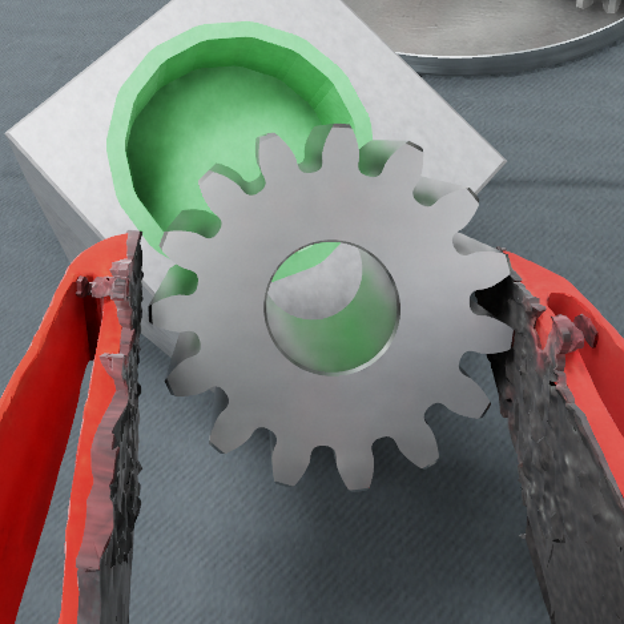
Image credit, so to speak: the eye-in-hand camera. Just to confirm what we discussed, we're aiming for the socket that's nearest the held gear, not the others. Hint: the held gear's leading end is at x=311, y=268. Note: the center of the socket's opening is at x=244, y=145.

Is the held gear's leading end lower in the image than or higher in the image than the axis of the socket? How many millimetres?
25.0 mm lower
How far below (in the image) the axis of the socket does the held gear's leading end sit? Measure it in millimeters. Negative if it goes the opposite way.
25.0
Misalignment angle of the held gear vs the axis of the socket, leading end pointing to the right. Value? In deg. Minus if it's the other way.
9
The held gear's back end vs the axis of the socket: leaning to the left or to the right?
left
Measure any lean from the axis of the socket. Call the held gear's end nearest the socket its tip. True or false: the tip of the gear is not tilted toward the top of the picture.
False
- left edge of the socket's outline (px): x=124, y=140
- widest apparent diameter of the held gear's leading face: 285 px
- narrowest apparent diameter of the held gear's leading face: 281 px
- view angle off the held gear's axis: 11°
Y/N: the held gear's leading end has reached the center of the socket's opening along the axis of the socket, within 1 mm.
no
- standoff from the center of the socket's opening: 21.6 mm
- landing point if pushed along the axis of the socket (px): x=280, y=282
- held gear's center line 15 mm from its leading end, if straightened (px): x=340, y=255
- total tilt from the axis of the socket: 19°
